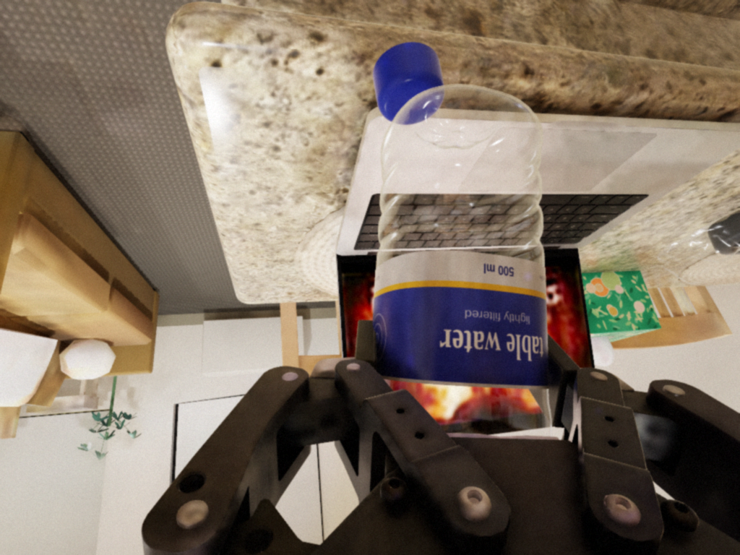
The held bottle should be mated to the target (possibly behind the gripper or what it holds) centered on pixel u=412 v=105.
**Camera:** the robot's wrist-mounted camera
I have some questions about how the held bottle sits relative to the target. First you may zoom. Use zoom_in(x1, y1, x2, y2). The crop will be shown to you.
zoom_in(260, 0, 660, 400)
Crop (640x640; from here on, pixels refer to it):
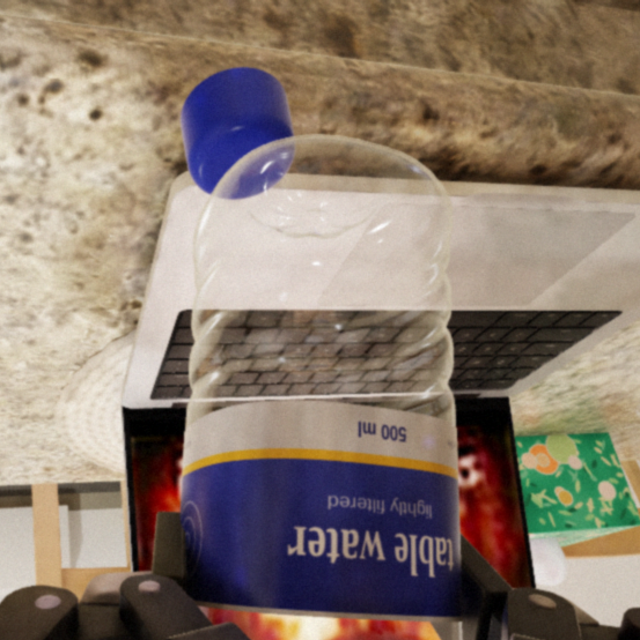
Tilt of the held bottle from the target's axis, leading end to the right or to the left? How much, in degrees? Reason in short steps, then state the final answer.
Leading end at (315, 195)
50 mm back along its center line: (312, 373)
If it were straight, that would be at (352, 361)
The difference has a component of 40.9 px to the left
At about 4.17 px/mm, that's 40.9 / 4.17 = 9.8 mm
Its back end leans asin(9.8 / 50) = 11° that way, so its leading end points to the right
Answer: Right, 11 degrees
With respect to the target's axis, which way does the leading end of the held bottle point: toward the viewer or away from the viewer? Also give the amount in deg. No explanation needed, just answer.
Toward, 6 degrees
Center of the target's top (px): (243, 169)
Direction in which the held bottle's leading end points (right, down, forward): [0.06, -0.98, 0.20]
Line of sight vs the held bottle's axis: 58 degrees
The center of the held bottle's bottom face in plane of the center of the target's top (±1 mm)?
No
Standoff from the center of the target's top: 14.3 mm
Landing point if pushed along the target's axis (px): (306, 154)
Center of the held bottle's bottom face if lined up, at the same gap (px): (250, 210)
